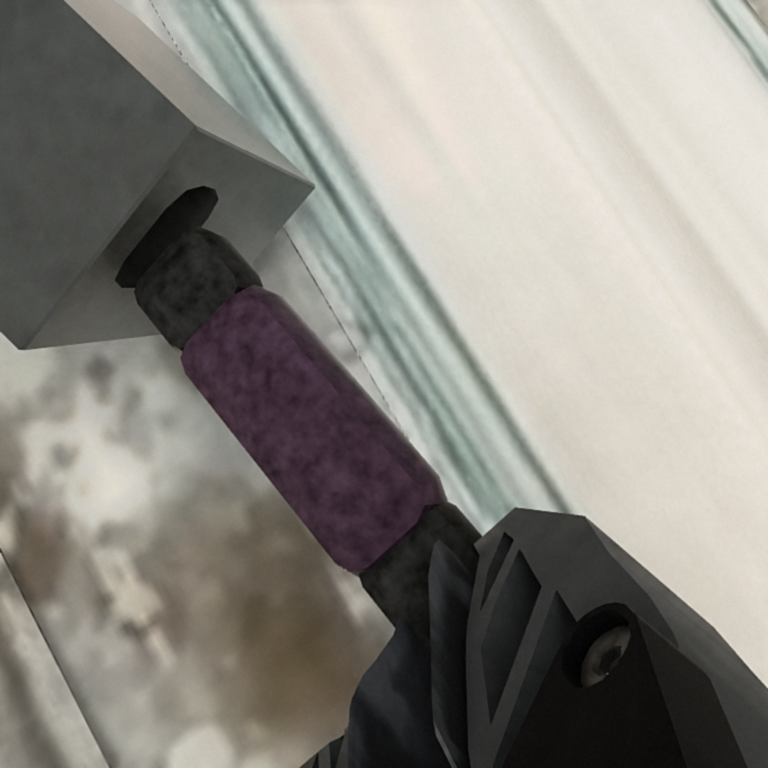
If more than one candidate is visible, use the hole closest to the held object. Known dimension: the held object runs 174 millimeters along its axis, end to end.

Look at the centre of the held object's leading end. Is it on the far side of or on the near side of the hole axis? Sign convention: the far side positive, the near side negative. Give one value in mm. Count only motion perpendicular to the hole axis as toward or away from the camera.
2.4

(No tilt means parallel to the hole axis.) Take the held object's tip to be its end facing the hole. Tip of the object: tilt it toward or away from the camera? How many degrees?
Toward, 11°

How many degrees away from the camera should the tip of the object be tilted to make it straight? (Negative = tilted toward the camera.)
-11°

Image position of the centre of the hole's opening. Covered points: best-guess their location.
(168, 238)

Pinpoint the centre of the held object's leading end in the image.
(171, 257)

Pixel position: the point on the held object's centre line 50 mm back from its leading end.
(358, 485)

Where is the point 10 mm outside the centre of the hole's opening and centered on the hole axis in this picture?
(211, 279)

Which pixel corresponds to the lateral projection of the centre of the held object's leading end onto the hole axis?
(175, 245)

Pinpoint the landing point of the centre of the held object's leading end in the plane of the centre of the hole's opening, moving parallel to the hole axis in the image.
(163, 250)

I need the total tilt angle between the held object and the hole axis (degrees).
12°
